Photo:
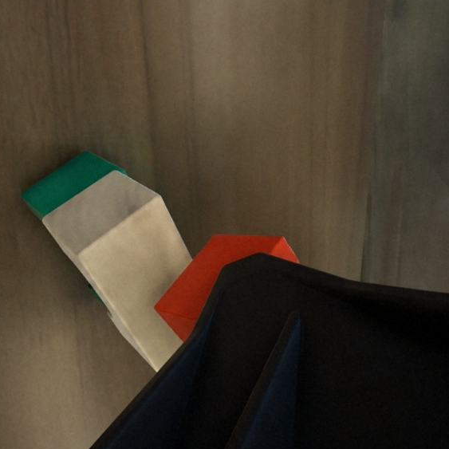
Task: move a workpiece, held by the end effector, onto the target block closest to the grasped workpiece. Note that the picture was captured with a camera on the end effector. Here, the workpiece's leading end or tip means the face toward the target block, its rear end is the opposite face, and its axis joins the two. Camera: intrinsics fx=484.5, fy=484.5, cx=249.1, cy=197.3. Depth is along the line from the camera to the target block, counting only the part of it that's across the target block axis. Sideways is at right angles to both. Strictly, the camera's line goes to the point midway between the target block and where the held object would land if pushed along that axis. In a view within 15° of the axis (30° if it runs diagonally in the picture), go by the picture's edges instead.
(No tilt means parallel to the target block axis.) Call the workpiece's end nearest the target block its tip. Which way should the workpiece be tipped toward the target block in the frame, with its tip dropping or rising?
rising
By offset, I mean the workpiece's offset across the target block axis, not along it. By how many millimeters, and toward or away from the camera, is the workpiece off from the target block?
15 mm away from the camera.
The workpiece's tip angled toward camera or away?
away
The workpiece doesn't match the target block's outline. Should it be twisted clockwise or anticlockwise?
clockwise
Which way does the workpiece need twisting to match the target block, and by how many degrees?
Clockwise, 3°
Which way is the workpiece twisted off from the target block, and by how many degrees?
Counterclockwise, 3°
